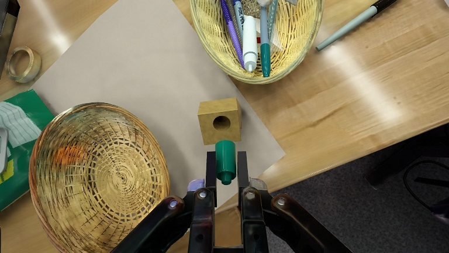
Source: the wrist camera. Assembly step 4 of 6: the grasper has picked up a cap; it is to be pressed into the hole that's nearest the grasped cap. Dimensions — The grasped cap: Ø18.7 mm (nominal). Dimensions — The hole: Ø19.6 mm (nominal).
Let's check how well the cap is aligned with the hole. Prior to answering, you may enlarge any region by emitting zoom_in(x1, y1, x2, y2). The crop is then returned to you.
zoom_in(190, 70, 300, 180)
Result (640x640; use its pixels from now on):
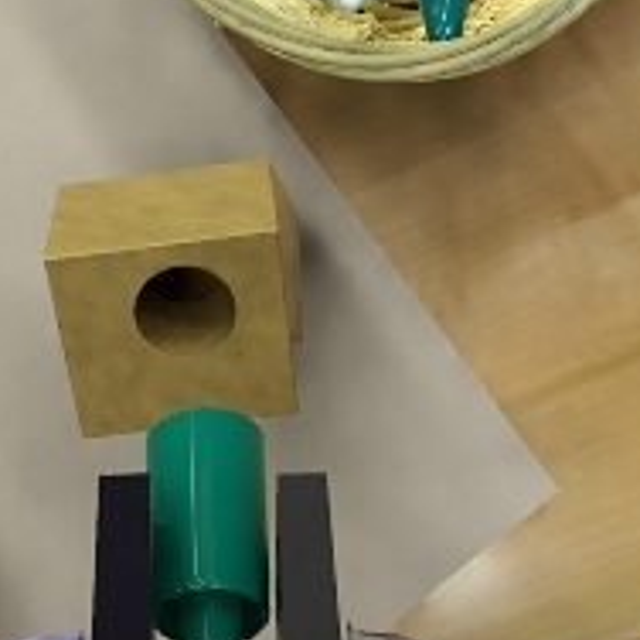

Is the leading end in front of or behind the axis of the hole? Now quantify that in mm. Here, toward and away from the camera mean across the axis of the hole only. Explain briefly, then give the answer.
Leading end at [205, 446], hole at [185, 312]
Gap along the axis ≈ 49.9 mm
Pushed straight in, it lands at [202, 293]
Its miss has a component of 18.8 px toward the viewer
Scale that way ≈ 4.64 px/mm
Offset = 18.8 / 4.64 = 4.1 mm
Answer: 4.1 mm in front

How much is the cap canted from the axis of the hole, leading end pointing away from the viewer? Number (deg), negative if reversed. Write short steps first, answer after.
Leading end at [205, 446]
30 mm back along its center line: [210, 618]
If it were straight, that would be at [209, 576]
The difference has a component of 48.6 px away from the viewer
At about 5.63 px/mm, that's 48.6 / 5.63 = 8.6 mm
Its tail end leans asin(8.6 / 30) = 17° that way, so its leading end points toward the viewer
Answer: -17

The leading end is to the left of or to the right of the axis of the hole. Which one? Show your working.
Leading end at [205, 446], hole at [185, 312]
Gap along the axis ≈ 49.9 mm
Pushed straight in, it lands at [202, 293]
Its miss has a component of 17.0 px to the right
Scale that way ≈ 5.26 px/mm
Offset = 17.0 / 5.26 = 3.2 mm
Answer: Right
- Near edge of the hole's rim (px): [184, 265]
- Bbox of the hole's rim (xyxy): [133, 265, 236, 356]
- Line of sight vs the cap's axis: 52°
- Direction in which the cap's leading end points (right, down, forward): [-0.02, -0.73, 0.69]
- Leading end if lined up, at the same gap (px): [185, 467]
